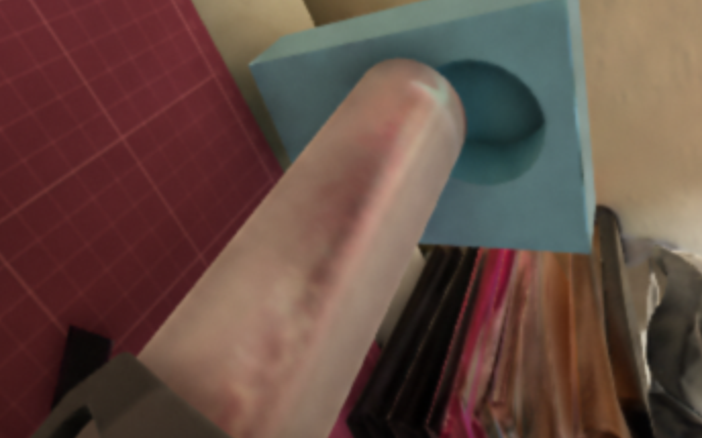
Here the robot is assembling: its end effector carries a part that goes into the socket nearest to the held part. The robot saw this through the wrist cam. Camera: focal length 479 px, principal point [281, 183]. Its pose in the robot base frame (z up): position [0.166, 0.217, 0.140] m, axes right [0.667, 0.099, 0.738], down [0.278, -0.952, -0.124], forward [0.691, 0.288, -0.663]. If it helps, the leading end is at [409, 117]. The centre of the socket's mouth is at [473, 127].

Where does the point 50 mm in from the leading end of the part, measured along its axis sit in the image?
[352, 209]
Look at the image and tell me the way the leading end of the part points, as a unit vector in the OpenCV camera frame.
[0.49, -0.60, 0.63]
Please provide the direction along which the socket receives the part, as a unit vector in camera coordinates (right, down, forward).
[0.48, -0.60, 0.64]
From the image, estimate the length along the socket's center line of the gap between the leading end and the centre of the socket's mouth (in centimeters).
0.2 cm
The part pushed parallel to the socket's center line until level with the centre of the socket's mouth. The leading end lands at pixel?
[411, 114]
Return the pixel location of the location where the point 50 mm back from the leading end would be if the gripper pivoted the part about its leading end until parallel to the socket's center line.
[354, 208]
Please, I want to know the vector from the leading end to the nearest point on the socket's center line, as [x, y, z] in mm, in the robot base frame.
[7.9, -5.9, 18.5]
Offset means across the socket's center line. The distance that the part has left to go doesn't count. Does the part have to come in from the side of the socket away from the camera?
Yes
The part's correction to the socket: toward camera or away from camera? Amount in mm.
Toward camera, 5 mm.
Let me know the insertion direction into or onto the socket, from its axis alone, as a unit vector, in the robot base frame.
[0.60, 0.80, 0.00]
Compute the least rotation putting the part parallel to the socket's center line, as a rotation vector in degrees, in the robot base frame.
[-1, 0, 0]
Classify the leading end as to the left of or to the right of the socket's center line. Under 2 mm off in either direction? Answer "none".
Left
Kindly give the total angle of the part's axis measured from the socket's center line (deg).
1°
